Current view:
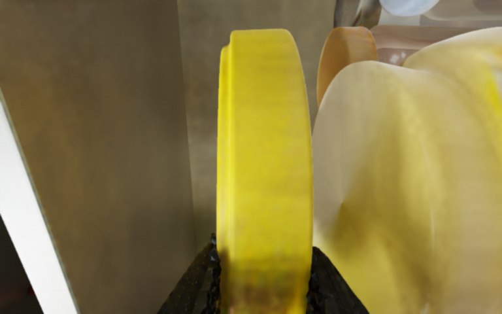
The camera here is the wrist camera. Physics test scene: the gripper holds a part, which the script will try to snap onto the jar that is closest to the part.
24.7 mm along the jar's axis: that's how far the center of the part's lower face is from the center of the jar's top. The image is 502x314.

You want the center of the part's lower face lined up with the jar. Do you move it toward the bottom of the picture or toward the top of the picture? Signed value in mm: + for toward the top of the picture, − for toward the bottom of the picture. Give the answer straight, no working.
-9

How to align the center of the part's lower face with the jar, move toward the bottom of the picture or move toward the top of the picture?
Down

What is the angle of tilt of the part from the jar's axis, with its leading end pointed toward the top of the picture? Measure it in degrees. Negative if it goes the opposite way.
-1

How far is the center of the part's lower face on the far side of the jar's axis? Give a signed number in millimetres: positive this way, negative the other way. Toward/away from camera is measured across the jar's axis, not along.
4

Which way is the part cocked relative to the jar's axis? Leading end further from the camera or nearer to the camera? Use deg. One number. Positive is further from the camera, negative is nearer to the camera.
-1
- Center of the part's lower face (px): [275, 184]
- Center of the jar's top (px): [339, 205]
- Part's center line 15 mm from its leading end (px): [239, 184]
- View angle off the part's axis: 82°
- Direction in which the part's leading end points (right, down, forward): [1.00, 0.00, 0.06]
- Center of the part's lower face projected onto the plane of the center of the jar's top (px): [334, 183]
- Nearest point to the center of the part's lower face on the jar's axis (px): [278, 206]
